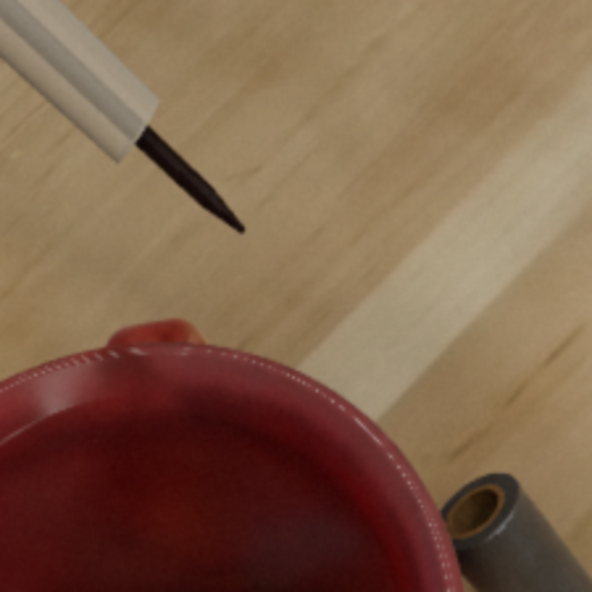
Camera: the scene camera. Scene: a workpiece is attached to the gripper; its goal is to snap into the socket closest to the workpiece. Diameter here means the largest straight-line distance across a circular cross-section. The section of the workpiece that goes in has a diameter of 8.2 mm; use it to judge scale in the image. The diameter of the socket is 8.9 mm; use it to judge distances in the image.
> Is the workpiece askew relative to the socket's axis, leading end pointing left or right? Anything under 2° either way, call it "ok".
Right
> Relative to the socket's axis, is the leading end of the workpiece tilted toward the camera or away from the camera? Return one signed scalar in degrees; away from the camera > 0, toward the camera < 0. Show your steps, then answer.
If it were straight, the workpiece would be seen about 78° from end-on
It's seen about 77° from end-on
Its back end leans 78 - 77 = 1° toward the camera, so its leading end points away from the camera
=> 1
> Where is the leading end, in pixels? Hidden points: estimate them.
(243,231)
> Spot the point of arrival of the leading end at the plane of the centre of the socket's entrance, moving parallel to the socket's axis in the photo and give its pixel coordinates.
(479,516)
